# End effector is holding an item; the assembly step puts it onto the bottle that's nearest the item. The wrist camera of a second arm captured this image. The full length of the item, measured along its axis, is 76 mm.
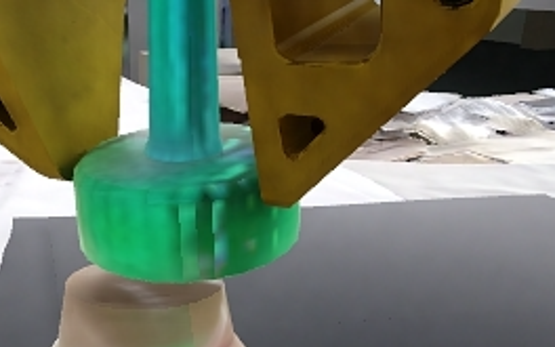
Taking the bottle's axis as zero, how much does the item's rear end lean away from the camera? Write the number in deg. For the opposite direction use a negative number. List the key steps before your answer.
Lower end at x=189, y=237
20 mm back along its center line: x=180, y=95
If it were straight, that would be at x=190, y=91
The difference has a component of 2.3 px towards the camera
At about 1.03 px/mm, that's 2.3 / 1.03 = 2.2 mm
Its rear end leans asin(2.2 / 20) = 6° that way, so its lower end points away from the camera
=> -6
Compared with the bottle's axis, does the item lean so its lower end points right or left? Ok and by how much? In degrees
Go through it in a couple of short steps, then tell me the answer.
Lower end at x=189, y=237
20 mm back along its center line: x=180, y=95
If it were straight, that would be at x=190, y=91
The difference has a component of 9.8 px left
At about 7.48 px/mm, that's 9.8 / 7.48 = 1.3 mm
Its rear end leans asin(1.3 / 20) = 4° that way, so its lower end points right
=> 4° right
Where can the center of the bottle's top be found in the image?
x=144, y=280
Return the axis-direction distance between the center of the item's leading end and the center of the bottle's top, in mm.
6.9
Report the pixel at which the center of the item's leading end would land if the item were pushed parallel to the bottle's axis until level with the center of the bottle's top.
x=189, y=282
